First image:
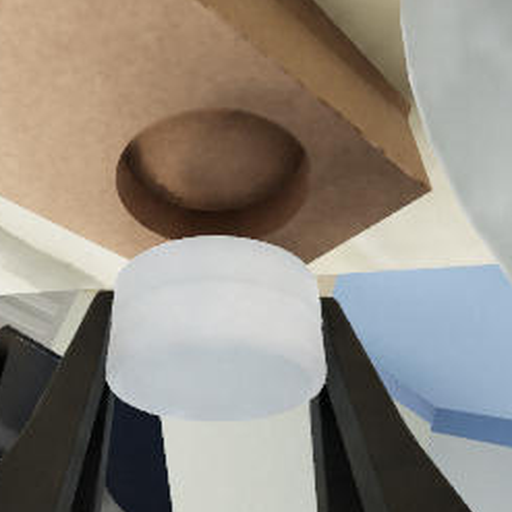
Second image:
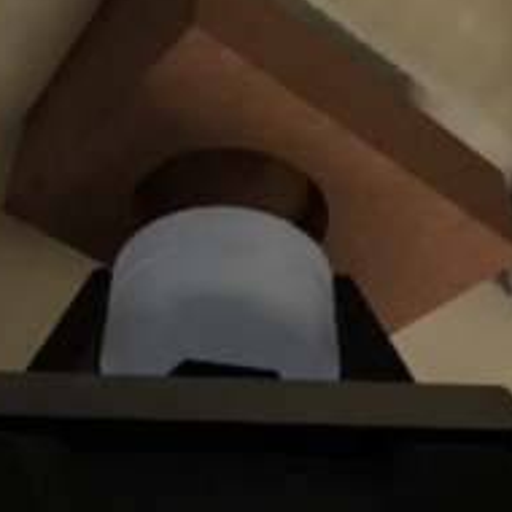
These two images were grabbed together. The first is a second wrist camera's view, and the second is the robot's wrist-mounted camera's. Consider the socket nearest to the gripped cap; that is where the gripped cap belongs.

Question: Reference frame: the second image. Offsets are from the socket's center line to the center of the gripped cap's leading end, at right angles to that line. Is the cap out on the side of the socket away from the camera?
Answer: No

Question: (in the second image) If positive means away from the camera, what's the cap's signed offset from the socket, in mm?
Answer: -8.1 mm

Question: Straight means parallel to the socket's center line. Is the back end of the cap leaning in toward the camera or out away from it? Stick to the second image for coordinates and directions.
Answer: toward

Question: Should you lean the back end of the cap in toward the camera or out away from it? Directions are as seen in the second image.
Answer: away

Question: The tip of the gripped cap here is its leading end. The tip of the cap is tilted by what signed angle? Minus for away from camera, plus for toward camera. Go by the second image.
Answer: -4°
